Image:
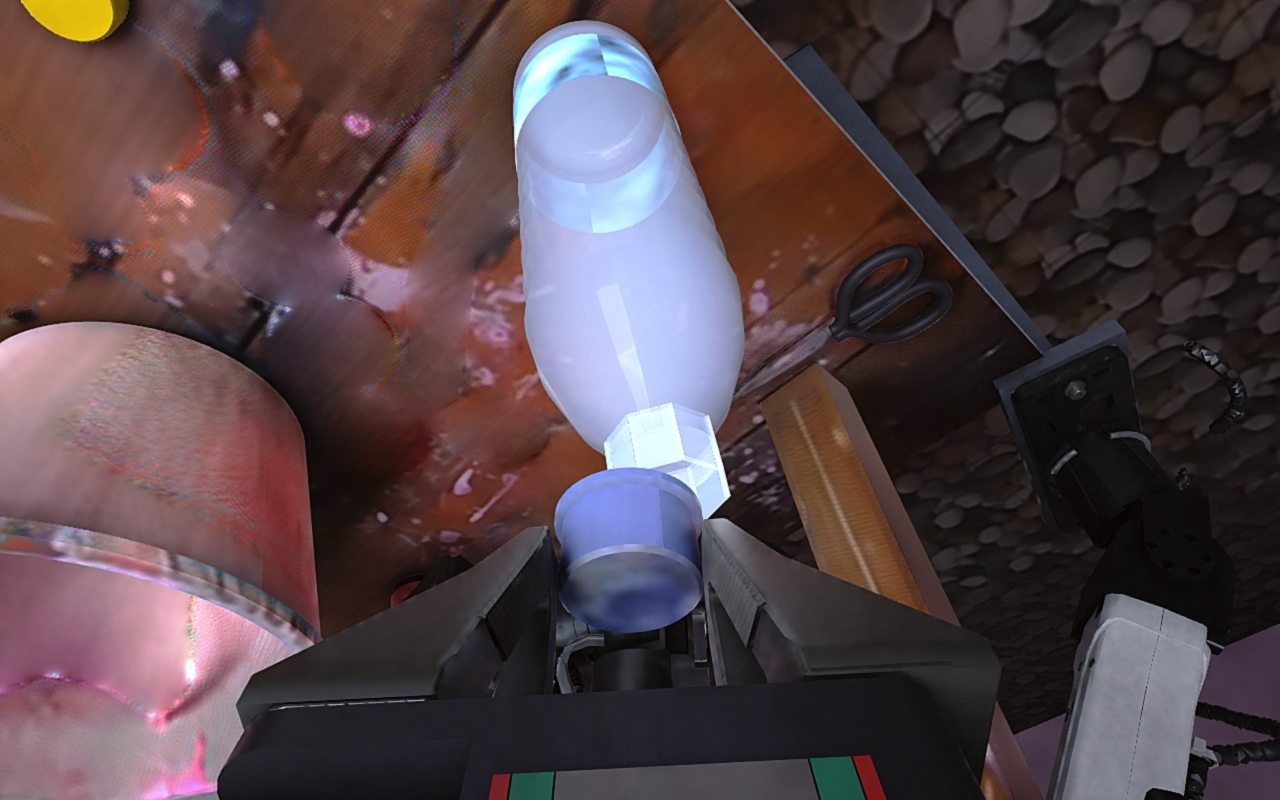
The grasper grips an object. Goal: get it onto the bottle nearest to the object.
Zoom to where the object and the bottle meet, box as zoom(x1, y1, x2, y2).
zoom(470, 380, 790, 700)
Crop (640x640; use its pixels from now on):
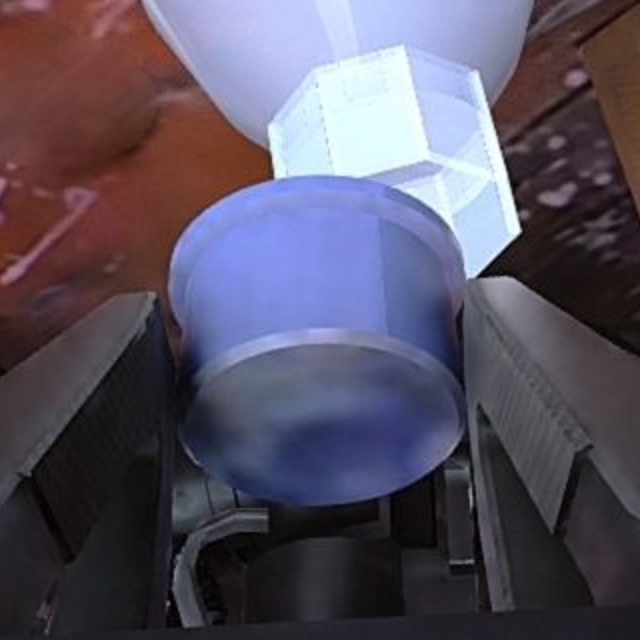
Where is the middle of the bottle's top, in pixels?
[403, 232]
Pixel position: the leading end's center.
[317, 277]
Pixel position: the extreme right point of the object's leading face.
[464, 261]
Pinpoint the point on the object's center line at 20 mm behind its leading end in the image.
[322, 429]
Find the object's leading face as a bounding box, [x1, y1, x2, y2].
[169, 175, 463, 368]
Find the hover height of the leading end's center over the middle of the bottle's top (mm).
2.8 mm
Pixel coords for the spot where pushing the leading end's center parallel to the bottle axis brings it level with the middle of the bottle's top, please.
[314, 257]
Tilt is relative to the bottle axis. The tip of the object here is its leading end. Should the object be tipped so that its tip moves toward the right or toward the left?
Its tip should move toward the left.
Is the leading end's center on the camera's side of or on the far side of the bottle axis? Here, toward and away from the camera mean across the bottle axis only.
far side
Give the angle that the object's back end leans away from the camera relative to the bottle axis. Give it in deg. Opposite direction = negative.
-5
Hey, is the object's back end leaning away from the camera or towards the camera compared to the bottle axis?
towards
